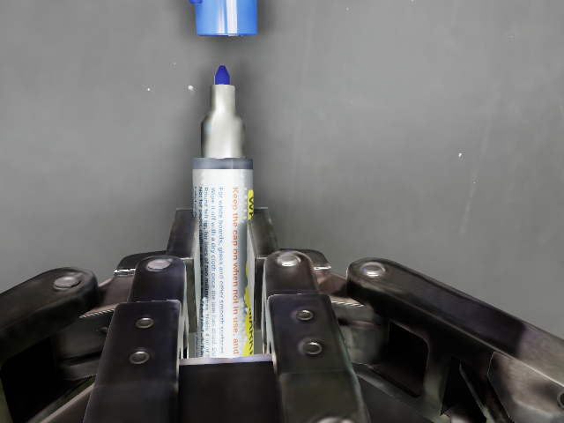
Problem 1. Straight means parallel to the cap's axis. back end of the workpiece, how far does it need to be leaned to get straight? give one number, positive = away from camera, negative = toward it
+14°
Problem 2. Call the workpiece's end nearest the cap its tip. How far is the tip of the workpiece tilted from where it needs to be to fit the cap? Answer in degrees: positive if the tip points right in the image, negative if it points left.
+2°
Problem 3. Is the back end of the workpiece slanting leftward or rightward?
It slants leftward.
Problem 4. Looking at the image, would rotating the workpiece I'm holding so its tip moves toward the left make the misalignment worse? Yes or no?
No
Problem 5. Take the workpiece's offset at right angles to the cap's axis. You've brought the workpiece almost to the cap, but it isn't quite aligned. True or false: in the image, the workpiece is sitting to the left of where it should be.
True
